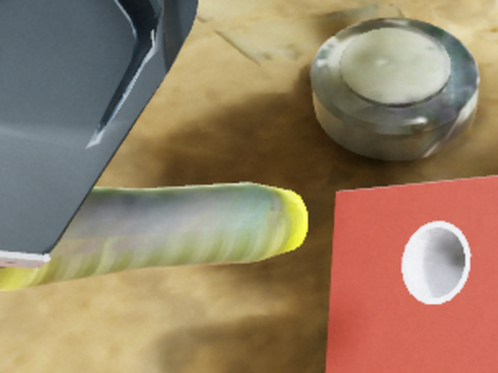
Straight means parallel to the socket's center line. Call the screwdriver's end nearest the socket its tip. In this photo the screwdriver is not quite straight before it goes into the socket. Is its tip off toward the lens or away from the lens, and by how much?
Toward the lens, 6°
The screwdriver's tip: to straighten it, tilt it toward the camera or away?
Away, by 6°.
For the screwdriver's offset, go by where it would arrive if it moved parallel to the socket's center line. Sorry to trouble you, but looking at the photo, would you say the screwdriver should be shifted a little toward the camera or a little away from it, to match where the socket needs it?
toward
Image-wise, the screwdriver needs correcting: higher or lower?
Lower
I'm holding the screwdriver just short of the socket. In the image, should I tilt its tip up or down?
Down
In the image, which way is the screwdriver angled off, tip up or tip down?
Tip up
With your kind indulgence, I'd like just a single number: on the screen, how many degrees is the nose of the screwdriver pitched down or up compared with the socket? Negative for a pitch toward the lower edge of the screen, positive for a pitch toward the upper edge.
+11°
